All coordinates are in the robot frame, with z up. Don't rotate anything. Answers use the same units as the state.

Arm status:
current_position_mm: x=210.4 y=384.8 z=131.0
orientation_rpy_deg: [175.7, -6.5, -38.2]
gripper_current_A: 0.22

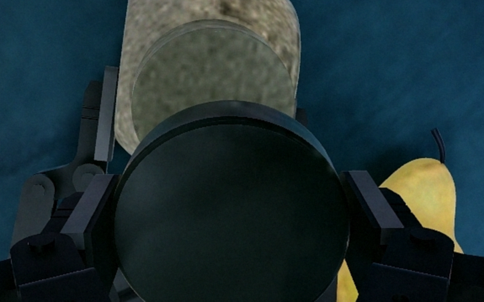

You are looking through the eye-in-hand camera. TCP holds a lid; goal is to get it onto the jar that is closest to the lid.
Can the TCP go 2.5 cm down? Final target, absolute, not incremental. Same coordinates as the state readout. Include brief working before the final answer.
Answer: Now at x=210.4 y=384.8 z=131.0
Move by x=0.0 y=0.0 z=-25.0
x: 210.4 + 0.0 = 210.4
y: 384.8 + 0.0 = 384.8
z: 131.0 - 25.0 = 106.0
Final answer: x=210.4 y=384.8 z=106.0
